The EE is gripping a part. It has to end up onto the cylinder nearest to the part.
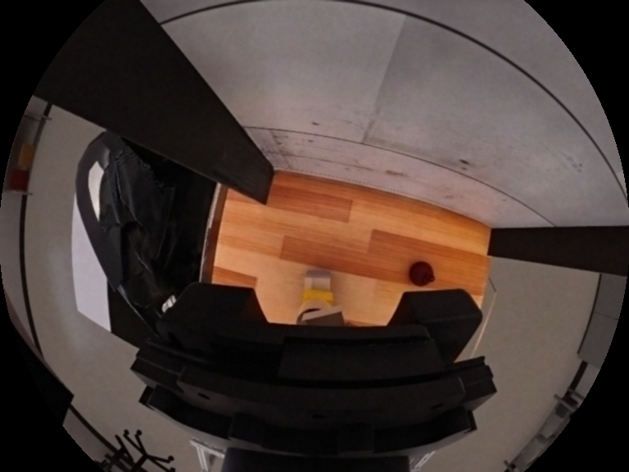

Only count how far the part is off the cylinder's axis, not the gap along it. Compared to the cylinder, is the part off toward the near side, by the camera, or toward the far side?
Toward the near side, 2 mm.
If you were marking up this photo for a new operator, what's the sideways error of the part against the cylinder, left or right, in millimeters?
Right, 9 mm
